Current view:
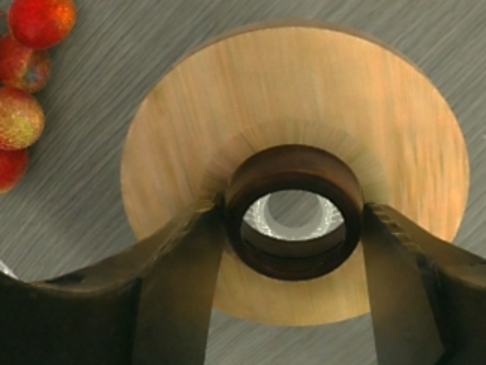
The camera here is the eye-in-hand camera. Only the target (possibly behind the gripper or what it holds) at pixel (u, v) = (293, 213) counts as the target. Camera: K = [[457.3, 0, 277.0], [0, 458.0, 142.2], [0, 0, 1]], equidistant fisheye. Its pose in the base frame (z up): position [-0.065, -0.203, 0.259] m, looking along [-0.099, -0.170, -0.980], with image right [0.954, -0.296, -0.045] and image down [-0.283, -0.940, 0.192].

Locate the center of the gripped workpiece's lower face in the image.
[294, 187]

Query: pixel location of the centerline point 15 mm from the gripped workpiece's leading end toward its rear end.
[293, 211]

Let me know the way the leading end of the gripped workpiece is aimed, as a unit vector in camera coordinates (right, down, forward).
[0.05, -0.44, 0.90]

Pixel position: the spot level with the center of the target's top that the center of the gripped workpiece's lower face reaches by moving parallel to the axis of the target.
[294, 170]

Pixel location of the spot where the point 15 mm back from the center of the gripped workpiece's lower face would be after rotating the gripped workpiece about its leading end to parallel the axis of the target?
[294, 201]

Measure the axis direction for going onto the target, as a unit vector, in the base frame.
[0.00, 0.00, -1.00]

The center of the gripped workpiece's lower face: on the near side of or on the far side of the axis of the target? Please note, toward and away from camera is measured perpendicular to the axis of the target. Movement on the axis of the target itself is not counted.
Near side

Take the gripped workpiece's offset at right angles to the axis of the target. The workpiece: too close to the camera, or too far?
Too close

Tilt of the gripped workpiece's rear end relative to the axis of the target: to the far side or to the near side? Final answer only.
Far side

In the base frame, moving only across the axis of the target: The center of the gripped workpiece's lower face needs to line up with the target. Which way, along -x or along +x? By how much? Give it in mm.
-x, 6.2 mm

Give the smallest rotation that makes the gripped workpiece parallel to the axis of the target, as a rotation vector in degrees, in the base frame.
[-14, 5, 0]

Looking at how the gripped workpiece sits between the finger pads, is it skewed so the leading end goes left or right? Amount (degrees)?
0 deg

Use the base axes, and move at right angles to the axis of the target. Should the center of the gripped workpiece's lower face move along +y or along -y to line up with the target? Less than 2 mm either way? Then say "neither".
-y
